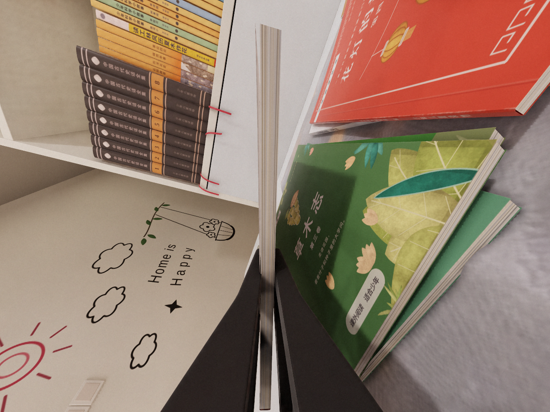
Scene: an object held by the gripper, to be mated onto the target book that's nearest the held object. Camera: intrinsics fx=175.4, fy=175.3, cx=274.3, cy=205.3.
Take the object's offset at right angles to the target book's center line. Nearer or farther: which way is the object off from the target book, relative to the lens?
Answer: Farther
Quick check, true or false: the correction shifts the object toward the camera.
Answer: True
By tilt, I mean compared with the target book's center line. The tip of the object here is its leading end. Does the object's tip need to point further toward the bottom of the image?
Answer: Yes
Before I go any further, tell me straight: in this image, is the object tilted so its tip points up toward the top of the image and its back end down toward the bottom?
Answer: Yes
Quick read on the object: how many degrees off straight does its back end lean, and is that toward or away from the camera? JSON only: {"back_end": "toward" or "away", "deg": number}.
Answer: {"back_end": "away", "deg": 10}
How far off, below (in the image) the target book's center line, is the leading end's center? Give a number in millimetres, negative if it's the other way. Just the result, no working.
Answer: -13.1
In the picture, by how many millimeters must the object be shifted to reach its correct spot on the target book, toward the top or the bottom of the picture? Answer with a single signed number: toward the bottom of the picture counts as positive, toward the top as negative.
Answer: +13.1 mm
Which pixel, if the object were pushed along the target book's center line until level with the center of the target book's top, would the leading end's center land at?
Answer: [299, 213]
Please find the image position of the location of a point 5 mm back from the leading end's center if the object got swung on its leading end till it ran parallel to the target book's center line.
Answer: [264, 204]
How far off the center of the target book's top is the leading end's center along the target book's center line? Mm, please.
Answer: 34.2 mm
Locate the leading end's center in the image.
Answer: [269, 206]
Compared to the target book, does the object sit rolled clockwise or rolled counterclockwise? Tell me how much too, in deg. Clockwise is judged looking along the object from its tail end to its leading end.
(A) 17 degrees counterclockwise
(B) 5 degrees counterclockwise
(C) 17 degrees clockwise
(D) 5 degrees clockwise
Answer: B
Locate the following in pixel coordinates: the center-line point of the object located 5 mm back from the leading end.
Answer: [264, 205]
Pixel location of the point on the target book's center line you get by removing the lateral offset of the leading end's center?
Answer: [268, 218]
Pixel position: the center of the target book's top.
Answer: [299, 226]
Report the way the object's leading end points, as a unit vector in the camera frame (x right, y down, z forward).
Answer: [1.00, 0.01, 0.05]
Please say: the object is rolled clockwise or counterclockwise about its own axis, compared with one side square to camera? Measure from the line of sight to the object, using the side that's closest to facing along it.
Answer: Clockwise
